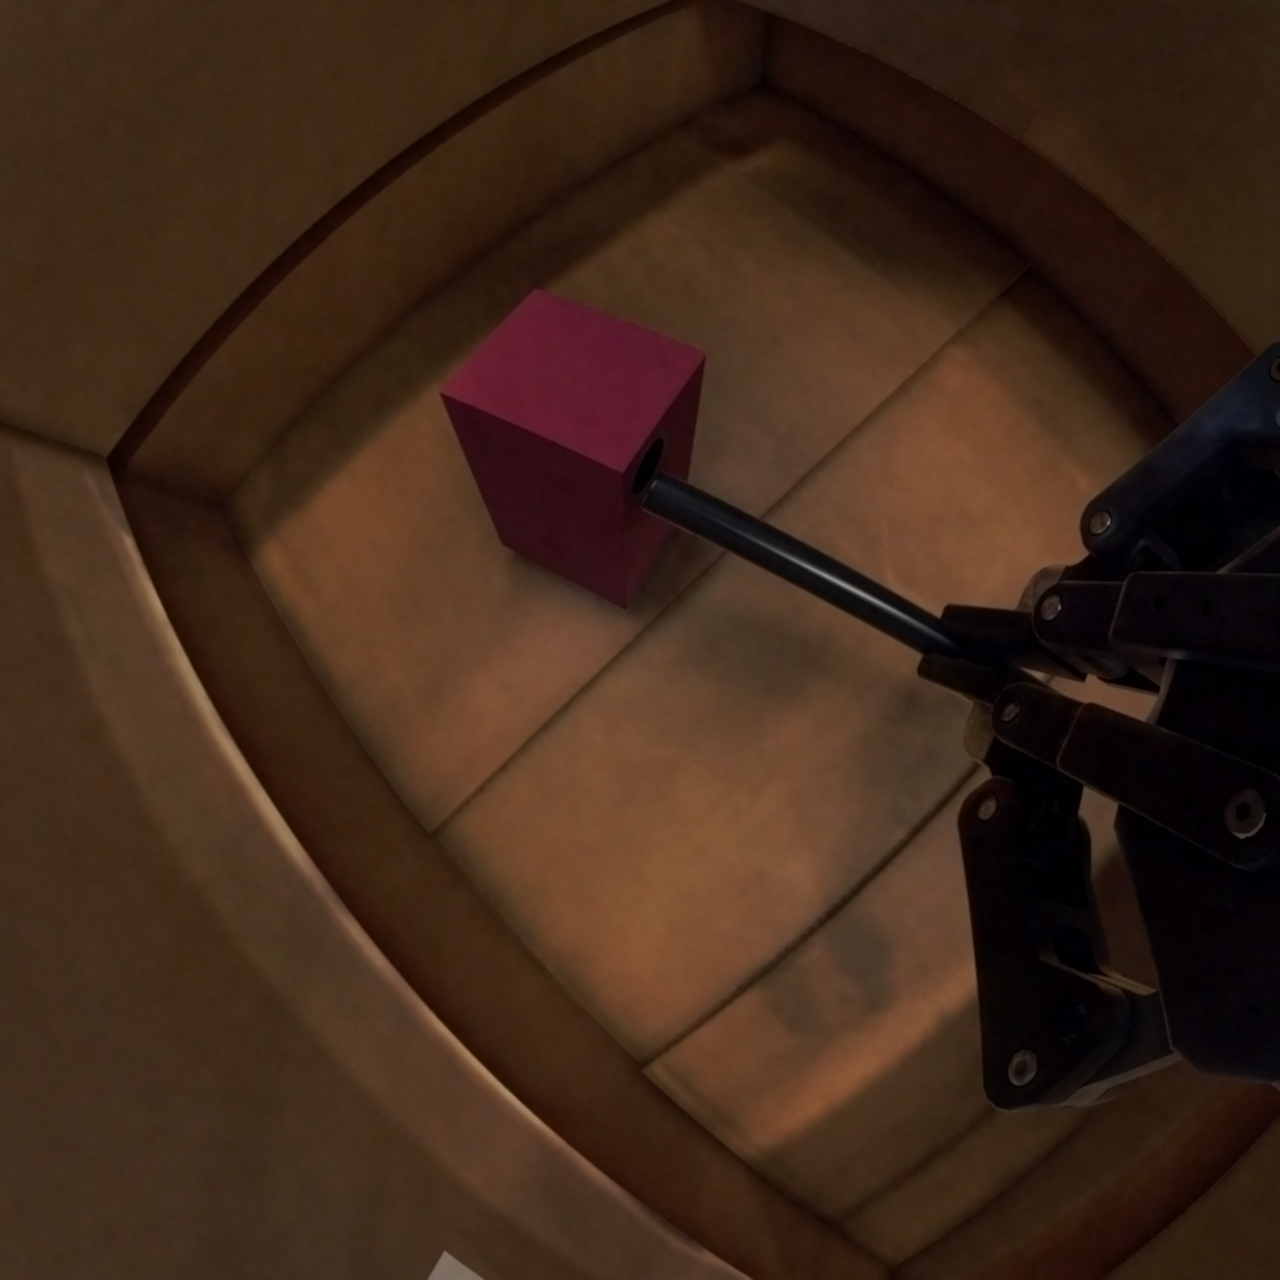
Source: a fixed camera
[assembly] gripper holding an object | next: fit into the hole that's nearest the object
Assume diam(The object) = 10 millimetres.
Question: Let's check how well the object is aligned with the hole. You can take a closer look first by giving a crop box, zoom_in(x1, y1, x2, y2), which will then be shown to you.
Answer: zoom_in(600, 380, 820, 600)
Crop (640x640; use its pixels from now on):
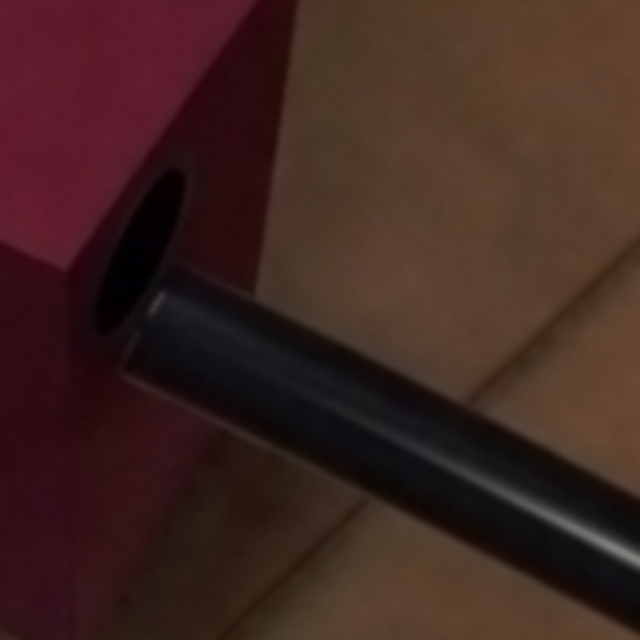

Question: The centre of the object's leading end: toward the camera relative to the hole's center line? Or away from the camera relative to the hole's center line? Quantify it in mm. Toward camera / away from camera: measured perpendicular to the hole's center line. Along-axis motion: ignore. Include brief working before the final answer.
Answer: Leading end at [144, 316], hole at [141, 251]
Gap along the axis ≈ 2.7 mm
Pushed straight in, it lands at [113, 301]
Its miss has a component of 3.1 px toward the camera
Scale that way ≈ 3.2 px/mm
Offset = 3.1 / 3.2 = 1.0 mm
=> 1.0 mm toward

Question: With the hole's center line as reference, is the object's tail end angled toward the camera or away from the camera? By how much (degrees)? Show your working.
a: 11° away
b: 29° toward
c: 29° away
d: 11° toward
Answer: If it were straight, the object would be seen about 77° from end-on
It's seen about 88° from end-on
Its tail end leans 88 - 77 = 11° away from the camera, so its leading end points toward the camera
=> a
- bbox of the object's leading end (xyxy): [116, 258, 172, 373]
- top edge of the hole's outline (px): [181, 168]
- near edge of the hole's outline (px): [119, 240]
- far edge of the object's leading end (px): [147, 316]
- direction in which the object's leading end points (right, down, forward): [-0.90, -0.43, -0.05]
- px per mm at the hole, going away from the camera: 3.2
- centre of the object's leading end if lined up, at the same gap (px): [171, 266]
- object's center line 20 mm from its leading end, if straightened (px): [376, 430]
